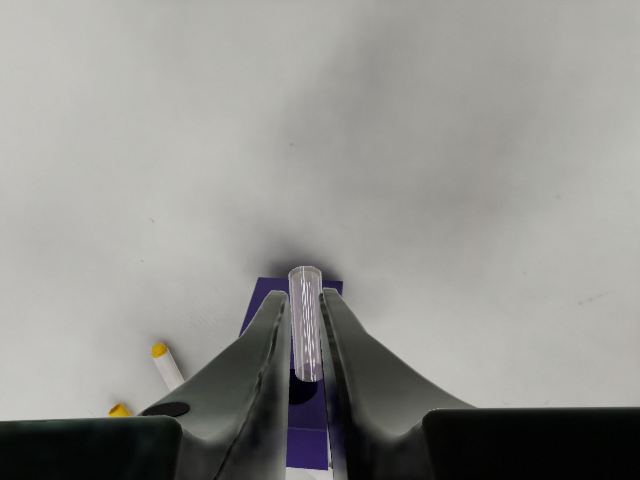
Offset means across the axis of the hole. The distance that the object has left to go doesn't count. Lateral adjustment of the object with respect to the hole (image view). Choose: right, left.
Left

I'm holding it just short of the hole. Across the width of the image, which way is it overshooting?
To the right.

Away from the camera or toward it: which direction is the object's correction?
Toward the camera.

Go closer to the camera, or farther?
Closer.

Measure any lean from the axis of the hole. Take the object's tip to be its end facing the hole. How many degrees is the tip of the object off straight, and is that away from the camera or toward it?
8°, toward the camera
